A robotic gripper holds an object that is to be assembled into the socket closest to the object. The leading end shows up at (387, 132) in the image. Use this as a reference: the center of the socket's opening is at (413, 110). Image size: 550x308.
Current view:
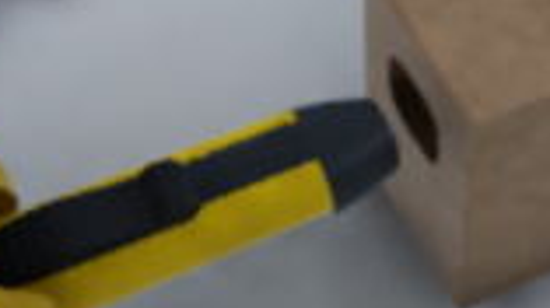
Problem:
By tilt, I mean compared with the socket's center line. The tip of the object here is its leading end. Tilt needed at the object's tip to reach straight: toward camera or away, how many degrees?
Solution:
Away, 5.0°
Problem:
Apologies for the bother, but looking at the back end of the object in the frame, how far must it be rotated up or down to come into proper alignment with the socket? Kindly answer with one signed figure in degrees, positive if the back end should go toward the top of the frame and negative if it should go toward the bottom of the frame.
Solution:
+1.9°
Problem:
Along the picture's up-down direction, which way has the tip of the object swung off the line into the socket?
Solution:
Upward
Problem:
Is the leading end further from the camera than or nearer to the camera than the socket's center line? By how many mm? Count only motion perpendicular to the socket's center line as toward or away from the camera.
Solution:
8.4 mm nearer
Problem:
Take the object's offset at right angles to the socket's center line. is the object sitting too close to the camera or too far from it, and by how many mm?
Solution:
too close to the camera, 8.4 mm
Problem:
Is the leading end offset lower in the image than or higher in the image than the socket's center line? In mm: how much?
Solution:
1.6 mm lower
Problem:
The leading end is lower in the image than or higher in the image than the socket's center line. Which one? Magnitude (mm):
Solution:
1.6 mm lower
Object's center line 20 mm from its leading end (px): (238, 191)
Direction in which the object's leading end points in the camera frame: [0.87, -0.36, 0.33]
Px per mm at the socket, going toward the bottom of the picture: 7.3
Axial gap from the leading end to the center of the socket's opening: 6.7 mm
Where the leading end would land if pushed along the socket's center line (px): (434, 115)
